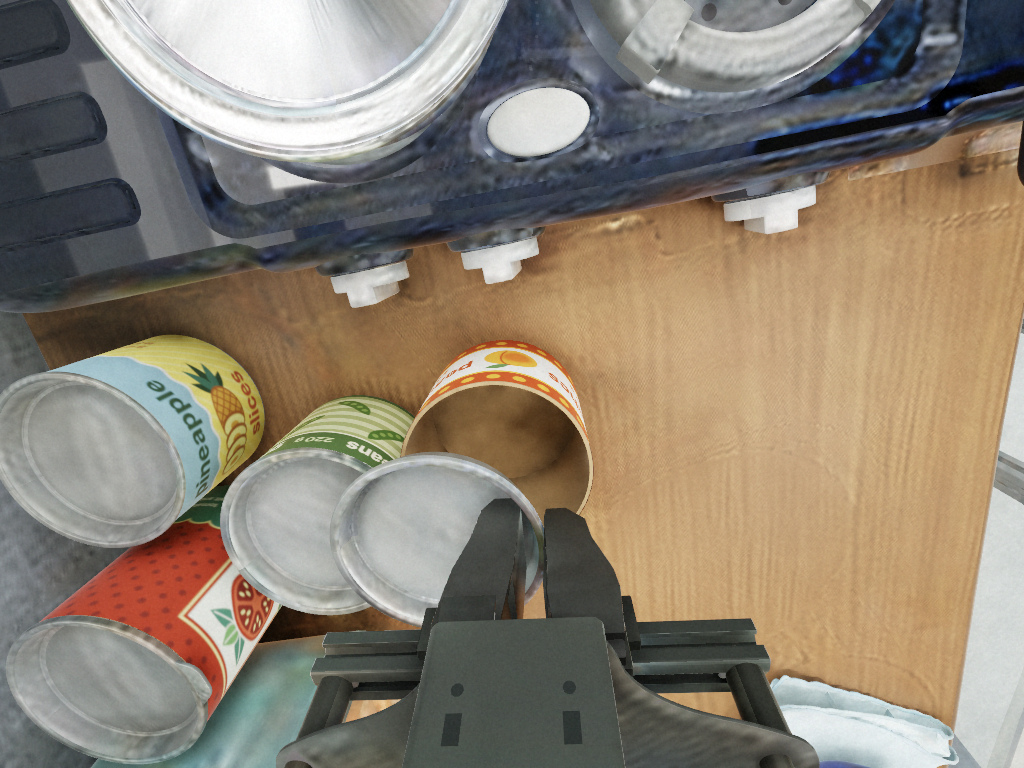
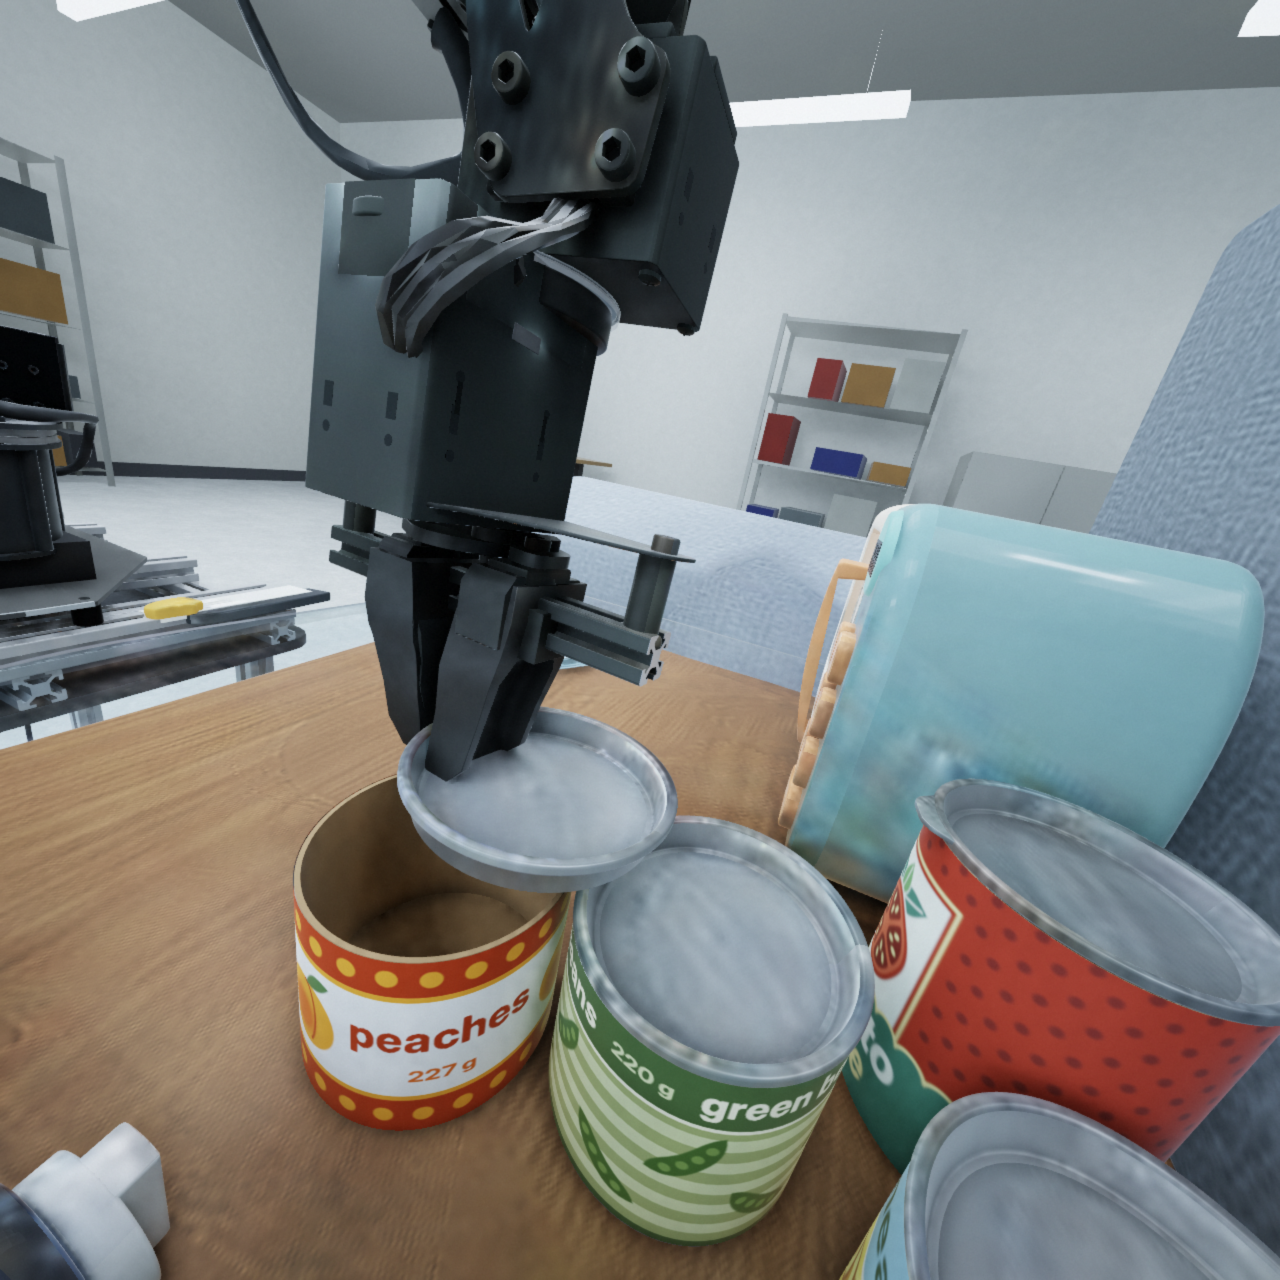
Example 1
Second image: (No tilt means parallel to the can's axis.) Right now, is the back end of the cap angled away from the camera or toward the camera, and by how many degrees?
Away from the camera, 2 degrees
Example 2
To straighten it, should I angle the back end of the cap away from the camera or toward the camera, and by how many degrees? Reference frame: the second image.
Toward the camera, 2 degrees
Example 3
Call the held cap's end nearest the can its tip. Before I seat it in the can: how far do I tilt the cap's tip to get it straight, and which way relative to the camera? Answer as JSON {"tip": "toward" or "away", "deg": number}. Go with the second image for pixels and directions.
{"tip": "away", "deg": 2}
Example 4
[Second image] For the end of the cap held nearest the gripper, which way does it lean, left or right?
right
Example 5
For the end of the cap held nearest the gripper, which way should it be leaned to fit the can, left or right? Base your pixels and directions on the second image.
left
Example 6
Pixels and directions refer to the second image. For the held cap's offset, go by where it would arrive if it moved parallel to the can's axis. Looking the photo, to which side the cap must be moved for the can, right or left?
Left
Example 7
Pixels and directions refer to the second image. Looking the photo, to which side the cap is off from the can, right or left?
Right
